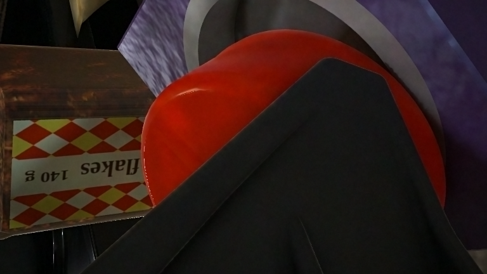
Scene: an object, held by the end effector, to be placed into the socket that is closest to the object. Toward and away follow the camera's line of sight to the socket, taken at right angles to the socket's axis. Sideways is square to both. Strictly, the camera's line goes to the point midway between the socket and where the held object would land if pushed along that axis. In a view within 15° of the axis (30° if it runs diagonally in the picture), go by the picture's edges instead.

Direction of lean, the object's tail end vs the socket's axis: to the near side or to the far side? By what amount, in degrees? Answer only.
Near side, 12.8°
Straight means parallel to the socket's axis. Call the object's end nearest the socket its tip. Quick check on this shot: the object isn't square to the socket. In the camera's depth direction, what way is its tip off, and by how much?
Away from the camera, 12.8°
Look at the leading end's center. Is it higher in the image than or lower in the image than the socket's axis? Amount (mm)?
Lower, 9 mm
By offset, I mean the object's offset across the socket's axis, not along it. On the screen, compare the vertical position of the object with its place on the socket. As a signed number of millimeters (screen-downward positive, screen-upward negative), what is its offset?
+9 mm
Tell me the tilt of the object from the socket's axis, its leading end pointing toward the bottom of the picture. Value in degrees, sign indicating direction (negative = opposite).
0.8
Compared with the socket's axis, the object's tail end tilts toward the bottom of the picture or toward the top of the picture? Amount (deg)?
Up, 0.8°
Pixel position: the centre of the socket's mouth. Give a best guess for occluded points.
(293, 113)
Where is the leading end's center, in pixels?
(306, 160)
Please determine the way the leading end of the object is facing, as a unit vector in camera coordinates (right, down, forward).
[0.57, -0.46, 0.68]
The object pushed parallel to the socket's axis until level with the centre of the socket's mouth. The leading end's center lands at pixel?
(323, 143)
